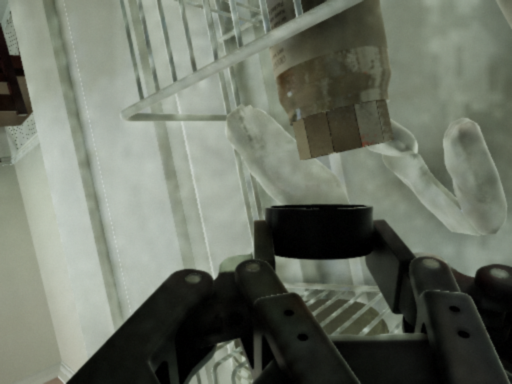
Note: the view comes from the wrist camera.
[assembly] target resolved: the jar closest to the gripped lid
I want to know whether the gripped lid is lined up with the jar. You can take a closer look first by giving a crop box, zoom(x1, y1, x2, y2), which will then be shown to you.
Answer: zoom(160, 50, 460, 350)
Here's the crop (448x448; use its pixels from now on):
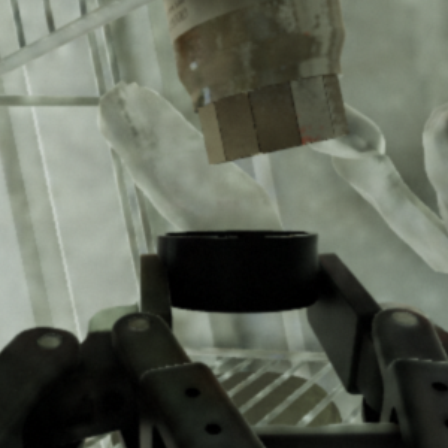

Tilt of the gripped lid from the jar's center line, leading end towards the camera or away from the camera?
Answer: away

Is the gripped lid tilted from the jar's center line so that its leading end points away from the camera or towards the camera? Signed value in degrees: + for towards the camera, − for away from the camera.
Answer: -4.6

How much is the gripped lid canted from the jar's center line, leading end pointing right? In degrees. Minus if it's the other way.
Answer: 10.4

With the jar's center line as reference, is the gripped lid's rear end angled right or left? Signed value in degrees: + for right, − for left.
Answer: -10.4

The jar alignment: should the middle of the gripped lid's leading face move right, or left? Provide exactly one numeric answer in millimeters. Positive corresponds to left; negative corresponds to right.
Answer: -15.8

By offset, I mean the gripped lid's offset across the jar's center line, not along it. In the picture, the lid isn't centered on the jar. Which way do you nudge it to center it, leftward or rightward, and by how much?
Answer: Rightward, 15.8 mm

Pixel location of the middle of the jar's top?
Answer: (277, 150)

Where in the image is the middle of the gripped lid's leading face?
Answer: (235, 233)

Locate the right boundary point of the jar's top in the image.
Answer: (349, 135)

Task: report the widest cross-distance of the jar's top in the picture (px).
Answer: 141 px

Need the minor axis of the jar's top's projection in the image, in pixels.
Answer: 2 px

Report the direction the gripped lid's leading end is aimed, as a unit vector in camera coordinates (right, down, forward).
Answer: [-0.02, -1.00, -0.01]

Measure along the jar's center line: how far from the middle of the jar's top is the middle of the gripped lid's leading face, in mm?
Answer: 20.3 mm

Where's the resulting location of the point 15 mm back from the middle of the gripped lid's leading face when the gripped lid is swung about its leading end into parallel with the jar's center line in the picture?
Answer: (246, 285)

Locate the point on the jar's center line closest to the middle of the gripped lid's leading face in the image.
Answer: (291, 221)

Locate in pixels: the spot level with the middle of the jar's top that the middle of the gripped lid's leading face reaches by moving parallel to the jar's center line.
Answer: (221, 162)
